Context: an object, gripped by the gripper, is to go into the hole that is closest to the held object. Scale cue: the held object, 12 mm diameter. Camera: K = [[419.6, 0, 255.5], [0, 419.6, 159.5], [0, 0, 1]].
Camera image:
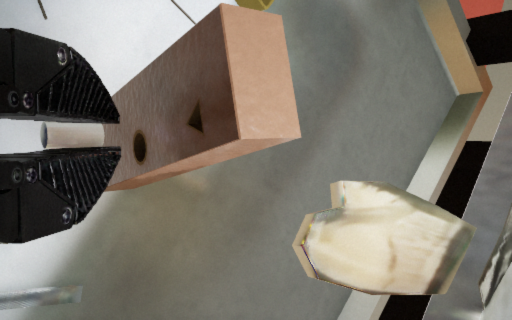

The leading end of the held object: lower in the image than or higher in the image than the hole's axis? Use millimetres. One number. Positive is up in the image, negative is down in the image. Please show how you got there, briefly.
Leading end at [100, 135], hole at [139, 147]
Gap along the axis ≈ 18.3 mm
Pushed straight in, it lands at [137, 134]
Its miss has a component of 13.2 px up in the image
Scale that way ≈ 2.0 px/mm
Offset = 13.2 / 2.0 = 6.6 mm
Final answer: 6.6

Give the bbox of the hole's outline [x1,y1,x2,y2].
[133, 132, 145, 161]

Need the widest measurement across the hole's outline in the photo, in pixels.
29

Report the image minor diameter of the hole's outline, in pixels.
12

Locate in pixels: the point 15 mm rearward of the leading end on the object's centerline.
[67, 135]

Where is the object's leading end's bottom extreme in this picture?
[101, 147]

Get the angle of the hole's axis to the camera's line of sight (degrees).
67

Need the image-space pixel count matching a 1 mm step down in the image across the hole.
2.0

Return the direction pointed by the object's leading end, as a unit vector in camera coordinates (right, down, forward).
[0.77, -0.04, 0.64]

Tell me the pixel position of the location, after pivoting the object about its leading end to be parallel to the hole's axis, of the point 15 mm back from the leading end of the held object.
[67, 135]
